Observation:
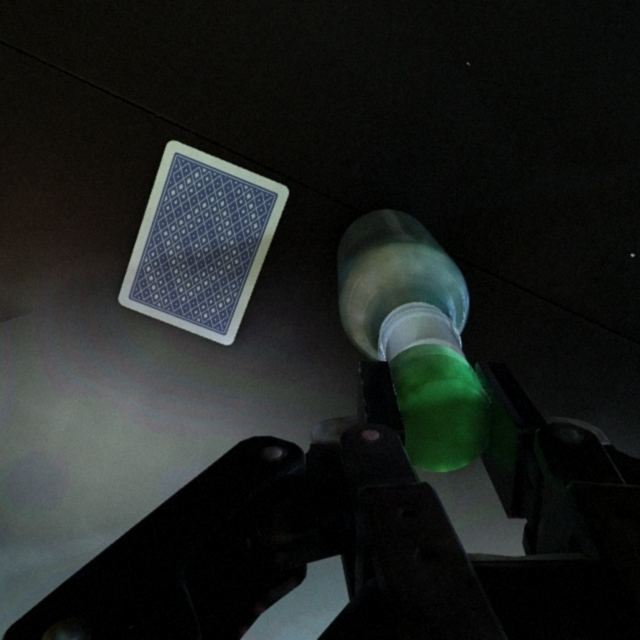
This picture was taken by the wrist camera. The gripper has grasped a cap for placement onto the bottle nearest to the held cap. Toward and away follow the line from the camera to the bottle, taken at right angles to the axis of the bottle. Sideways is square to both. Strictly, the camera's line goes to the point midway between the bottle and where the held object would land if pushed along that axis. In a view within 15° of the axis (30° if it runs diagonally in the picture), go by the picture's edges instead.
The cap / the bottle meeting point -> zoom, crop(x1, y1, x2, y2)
crop(330, 330, 500, 500)
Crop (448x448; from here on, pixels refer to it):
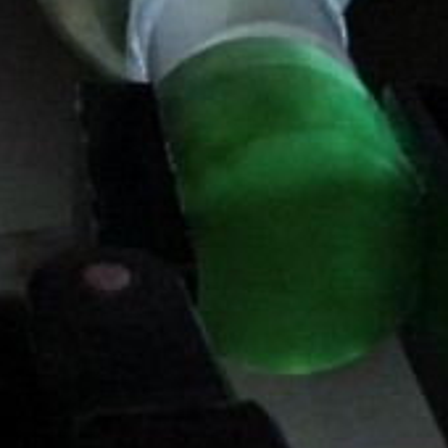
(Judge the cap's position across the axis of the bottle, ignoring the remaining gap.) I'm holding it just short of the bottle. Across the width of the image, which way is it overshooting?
To the left.
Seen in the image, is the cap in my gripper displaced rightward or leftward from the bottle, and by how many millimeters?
Leftward, 2 mm
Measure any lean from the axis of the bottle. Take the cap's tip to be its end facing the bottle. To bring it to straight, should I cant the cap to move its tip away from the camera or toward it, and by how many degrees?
Tip away from the camera, 2.7°
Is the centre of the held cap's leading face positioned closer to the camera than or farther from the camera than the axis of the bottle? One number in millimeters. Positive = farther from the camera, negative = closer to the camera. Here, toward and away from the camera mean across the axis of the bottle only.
2
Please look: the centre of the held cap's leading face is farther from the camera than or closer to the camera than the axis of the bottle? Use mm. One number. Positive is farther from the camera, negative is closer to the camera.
2
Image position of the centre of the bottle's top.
x=263, y=119
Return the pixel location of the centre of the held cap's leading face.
x=254, y=149
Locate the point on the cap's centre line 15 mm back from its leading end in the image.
x=280, y=218
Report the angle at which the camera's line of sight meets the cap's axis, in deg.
26.8
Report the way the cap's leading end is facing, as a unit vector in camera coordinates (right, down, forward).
[-0.01, -0.33, 0.94]
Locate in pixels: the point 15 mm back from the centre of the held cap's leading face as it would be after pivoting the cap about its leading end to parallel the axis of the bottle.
x=275, y=213
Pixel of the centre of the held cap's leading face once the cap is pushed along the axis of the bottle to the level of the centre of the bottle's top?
x=253, y=146
